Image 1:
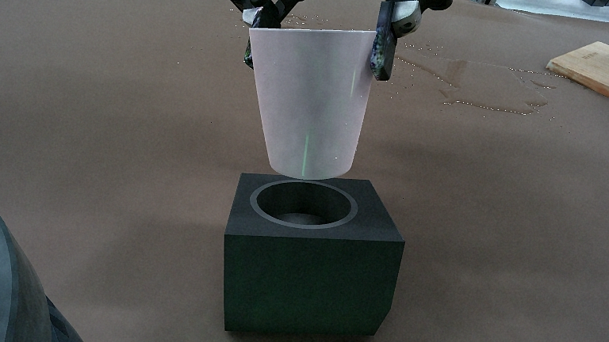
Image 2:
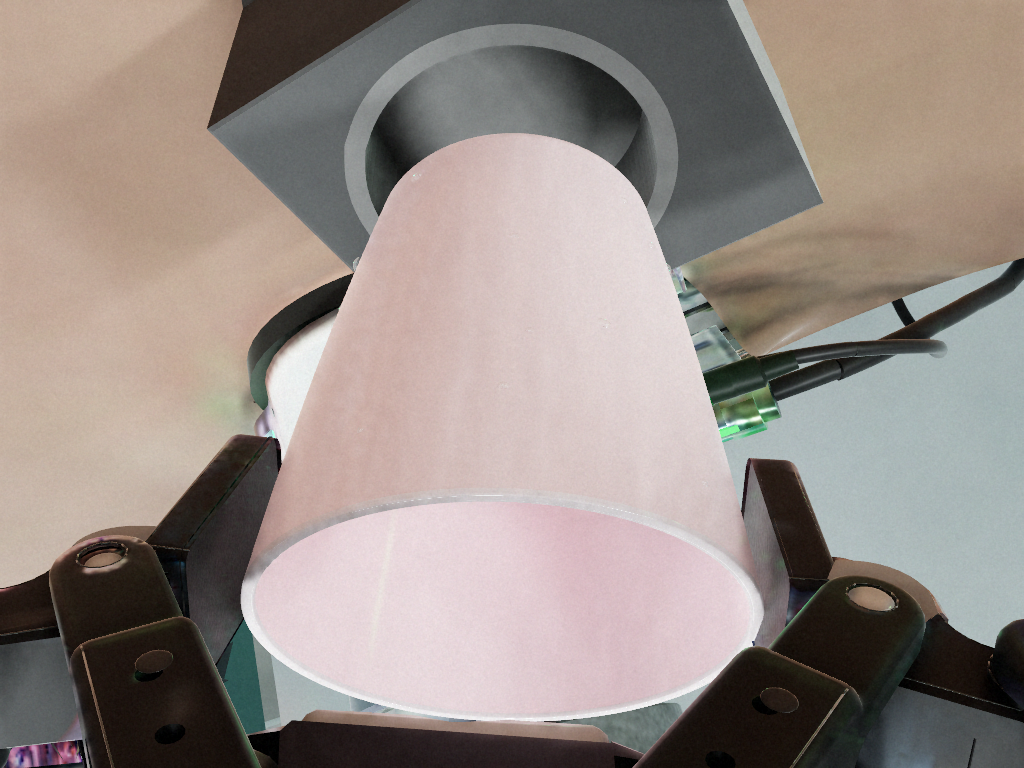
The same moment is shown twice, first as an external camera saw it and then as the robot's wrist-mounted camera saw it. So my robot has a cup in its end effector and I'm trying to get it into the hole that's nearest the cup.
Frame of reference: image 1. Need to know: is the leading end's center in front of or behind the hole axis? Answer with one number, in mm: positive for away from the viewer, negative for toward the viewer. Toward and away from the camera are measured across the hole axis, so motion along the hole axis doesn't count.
4
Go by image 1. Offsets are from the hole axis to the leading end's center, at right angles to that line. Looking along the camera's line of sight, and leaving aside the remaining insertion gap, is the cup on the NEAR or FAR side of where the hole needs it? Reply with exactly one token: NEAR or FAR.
FAR
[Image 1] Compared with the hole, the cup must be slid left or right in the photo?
Left
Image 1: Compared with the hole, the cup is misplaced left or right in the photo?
Right
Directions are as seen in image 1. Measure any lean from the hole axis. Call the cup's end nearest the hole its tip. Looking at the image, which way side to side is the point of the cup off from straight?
Right
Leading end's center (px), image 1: (310, 165)
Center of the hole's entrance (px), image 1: (303, 201)
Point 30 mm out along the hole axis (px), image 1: (307, 159)
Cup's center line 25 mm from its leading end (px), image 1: (311, 129)
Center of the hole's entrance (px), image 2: (511, 178)
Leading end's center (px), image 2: (515, 237)
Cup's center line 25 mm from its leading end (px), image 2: (512, 330)
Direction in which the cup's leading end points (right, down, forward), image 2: [0.03, -0.78, 0.62]
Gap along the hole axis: 25 mm
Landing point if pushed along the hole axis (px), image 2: (512, 162)
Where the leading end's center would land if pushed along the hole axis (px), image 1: (307, 198)
